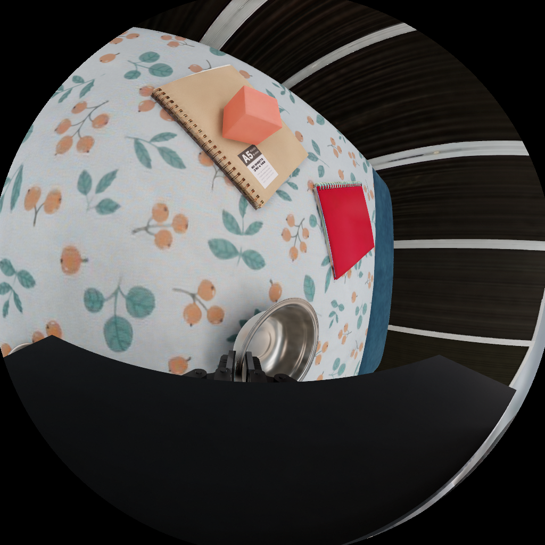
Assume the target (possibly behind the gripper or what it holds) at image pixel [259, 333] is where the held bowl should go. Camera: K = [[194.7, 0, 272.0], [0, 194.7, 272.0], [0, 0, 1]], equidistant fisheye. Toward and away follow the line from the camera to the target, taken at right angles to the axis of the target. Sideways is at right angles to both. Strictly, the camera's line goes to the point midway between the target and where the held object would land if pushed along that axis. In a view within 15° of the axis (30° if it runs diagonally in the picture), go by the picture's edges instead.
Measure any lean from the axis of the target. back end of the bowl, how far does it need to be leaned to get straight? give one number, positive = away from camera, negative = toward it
-6°
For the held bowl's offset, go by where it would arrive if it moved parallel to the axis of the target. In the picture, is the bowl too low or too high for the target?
It's too low in the picture.
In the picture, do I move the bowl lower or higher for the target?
Move it higher in the picture.
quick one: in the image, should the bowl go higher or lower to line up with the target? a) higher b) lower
a
